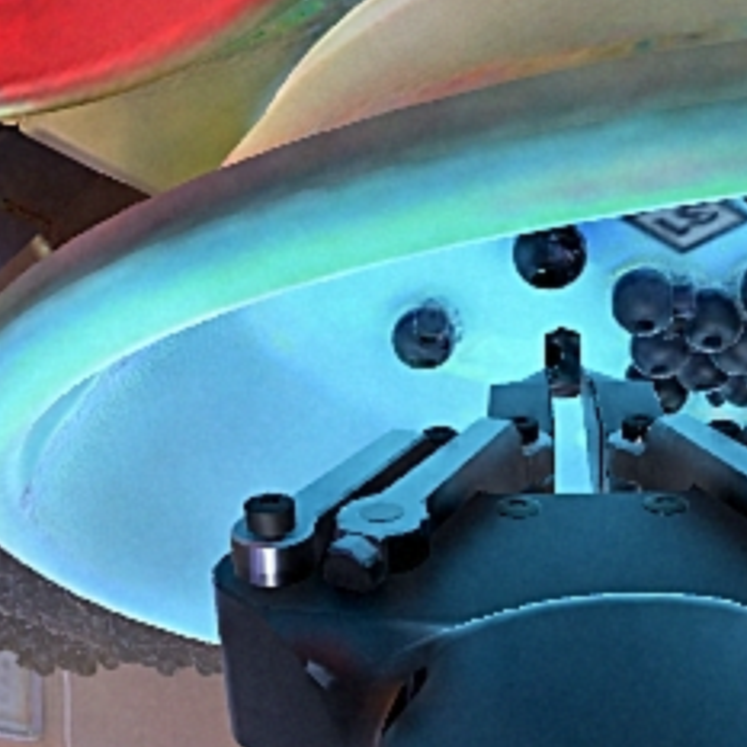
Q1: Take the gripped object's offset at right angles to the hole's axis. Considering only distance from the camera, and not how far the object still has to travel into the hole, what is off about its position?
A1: It is too close to the camera
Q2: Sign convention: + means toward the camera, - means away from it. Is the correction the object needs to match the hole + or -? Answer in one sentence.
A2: The correction is -.
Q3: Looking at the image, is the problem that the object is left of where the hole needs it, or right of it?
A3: It's right of it.
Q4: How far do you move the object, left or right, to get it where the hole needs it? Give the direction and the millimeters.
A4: 2 mm left
